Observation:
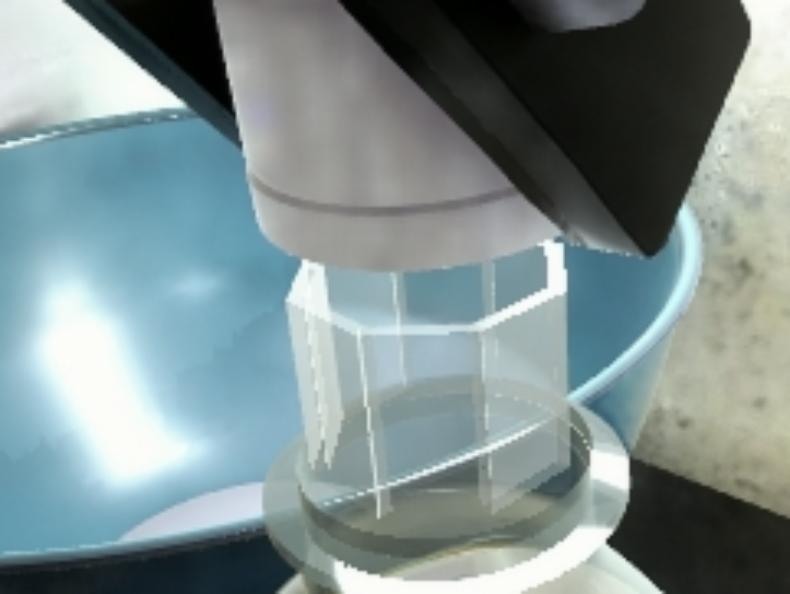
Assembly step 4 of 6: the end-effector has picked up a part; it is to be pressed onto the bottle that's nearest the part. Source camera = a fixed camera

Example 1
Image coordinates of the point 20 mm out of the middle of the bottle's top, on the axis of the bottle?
(410, 27)
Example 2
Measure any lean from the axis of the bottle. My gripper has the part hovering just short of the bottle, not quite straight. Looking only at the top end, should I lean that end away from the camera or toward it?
Away from the camera.
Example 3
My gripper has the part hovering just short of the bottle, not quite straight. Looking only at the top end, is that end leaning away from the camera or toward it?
Toward the camera.
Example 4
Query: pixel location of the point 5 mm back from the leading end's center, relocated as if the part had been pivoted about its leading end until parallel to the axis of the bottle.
(434, 130)
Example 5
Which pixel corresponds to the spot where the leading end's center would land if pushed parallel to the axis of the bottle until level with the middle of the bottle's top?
(443, 263)
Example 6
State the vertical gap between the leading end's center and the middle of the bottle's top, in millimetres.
6.5
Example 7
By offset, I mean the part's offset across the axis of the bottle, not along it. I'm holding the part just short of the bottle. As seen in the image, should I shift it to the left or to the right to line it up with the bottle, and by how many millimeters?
To the left, 1.2 mm
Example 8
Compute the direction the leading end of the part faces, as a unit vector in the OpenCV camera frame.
[0.08, 0.86, 0.50]
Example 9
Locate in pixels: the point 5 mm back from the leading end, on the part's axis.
(430, 131)
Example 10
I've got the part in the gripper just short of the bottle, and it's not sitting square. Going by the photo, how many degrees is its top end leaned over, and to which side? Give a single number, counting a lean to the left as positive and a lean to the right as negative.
4°
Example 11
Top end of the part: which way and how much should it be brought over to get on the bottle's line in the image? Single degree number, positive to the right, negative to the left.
4°
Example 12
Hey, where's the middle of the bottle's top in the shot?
(430, 271)
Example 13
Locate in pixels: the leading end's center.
(438, 189)
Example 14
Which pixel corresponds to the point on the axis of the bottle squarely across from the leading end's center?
(424, 196)
